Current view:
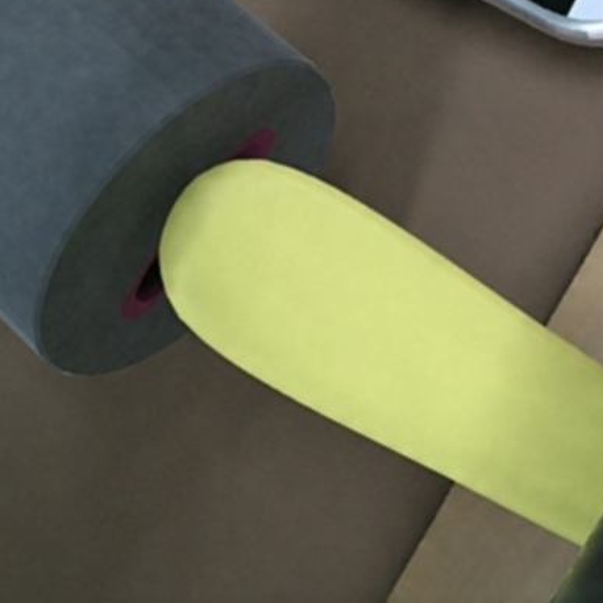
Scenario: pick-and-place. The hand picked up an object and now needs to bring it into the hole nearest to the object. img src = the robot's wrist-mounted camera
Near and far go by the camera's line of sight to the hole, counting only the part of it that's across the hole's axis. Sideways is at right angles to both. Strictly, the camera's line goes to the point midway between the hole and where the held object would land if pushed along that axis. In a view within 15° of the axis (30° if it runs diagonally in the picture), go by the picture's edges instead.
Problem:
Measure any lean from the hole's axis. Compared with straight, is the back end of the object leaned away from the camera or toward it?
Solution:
Toward the camera
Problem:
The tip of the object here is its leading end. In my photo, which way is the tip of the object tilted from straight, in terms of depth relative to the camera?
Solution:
Away from the camera
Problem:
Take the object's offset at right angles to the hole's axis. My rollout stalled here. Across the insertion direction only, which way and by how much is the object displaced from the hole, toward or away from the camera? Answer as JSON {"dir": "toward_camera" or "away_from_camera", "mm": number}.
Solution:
{"dir": "toward_camera", "mm": 14.2}
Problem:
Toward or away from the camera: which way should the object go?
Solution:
Away from the camera
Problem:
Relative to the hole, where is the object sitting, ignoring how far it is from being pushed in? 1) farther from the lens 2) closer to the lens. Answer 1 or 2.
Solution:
2
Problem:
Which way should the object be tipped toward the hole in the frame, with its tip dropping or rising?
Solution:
rising
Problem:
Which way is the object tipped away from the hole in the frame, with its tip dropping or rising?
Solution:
dropping
